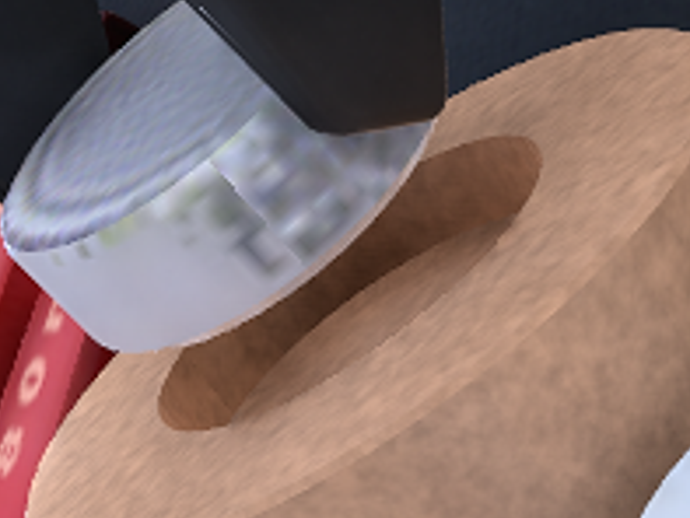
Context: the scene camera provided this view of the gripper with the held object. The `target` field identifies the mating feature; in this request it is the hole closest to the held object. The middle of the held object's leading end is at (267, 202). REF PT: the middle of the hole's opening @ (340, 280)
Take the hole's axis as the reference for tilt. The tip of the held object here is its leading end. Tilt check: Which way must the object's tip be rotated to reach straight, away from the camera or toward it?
The tip must be rotated 8.9° toward the camera.
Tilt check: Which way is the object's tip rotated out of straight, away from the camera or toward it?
The tip is rotated 8.9° away from the camera.
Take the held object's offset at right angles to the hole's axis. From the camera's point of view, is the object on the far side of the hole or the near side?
The far side
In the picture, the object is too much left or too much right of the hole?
Too much left
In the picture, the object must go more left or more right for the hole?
More right
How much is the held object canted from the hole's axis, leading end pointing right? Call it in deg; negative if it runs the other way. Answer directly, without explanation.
2.9
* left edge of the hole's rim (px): (155, 415)
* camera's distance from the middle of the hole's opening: 14.5 cm
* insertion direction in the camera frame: [0.60, 0.74, 0.31]
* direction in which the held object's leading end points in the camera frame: [0.62, 0.64, 0.44]
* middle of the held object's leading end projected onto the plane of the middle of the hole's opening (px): (326, 283)
